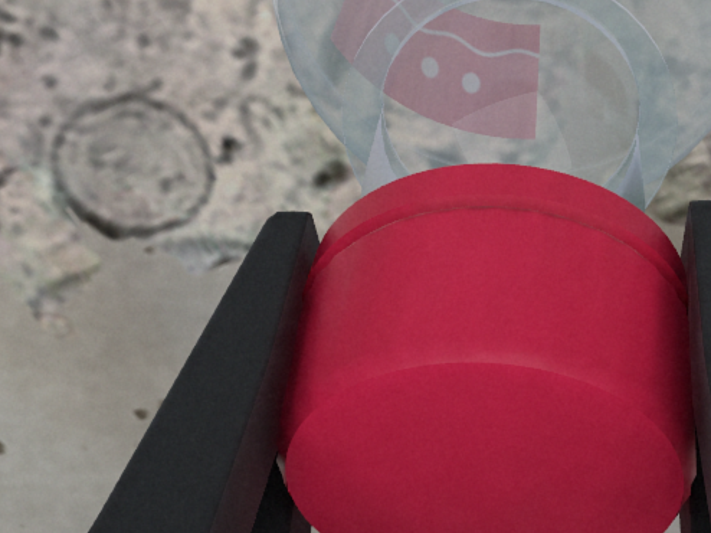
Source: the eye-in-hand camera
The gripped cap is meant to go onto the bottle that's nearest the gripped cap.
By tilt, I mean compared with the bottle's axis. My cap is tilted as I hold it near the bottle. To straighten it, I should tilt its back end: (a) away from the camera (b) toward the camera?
b
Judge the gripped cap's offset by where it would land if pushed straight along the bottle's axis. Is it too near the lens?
No
